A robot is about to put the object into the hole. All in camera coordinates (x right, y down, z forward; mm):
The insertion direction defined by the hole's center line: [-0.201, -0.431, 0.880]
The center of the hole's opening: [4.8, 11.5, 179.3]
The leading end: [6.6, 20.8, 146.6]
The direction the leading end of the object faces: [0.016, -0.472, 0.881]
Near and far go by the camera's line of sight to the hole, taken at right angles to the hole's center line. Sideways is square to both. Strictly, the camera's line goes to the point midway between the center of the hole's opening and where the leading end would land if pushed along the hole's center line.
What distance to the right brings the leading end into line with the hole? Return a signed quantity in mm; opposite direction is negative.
2

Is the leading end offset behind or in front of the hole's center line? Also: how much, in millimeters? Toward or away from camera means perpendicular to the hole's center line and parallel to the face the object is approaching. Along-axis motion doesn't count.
in front, 7 mm

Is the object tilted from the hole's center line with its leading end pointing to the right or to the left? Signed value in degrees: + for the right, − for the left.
12.4
